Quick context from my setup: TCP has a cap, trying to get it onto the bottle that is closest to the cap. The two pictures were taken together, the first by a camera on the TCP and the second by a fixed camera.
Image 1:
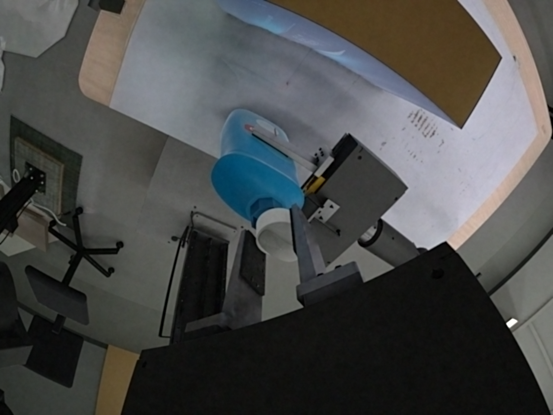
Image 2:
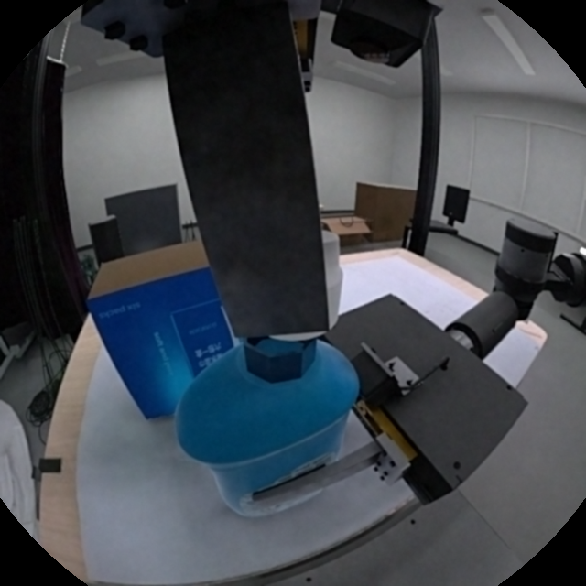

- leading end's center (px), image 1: [277, 225]
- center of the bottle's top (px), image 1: [267, 220]
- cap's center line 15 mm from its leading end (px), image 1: [279, 239]
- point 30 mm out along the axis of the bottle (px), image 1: [270, 250]
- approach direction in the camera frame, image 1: [-0.09, -0.61, 0.79]
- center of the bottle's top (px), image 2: [278, 330]
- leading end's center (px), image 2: [293, 311]
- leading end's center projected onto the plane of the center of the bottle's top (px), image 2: [292, 321]
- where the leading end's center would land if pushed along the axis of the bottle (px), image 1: [277, 221]

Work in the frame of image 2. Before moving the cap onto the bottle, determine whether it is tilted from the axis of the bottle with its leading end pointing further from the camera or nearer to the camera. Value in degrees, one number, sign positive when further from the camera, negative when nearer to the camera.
0

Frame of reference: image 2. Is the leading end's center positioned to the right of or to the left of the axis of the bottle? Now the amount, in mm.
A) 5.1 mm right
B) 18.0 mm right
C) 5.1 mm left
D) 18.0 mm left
A

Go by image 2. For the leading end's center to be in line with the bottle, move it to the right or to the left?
left

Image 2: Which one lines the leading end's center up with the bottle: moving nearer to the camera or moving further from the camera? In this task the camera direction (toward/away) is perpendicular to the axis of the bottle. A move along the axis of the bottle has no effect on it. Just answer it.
nearer

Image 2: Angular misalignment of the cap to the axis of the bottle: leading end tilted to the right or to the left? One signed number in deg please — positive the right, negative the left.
1
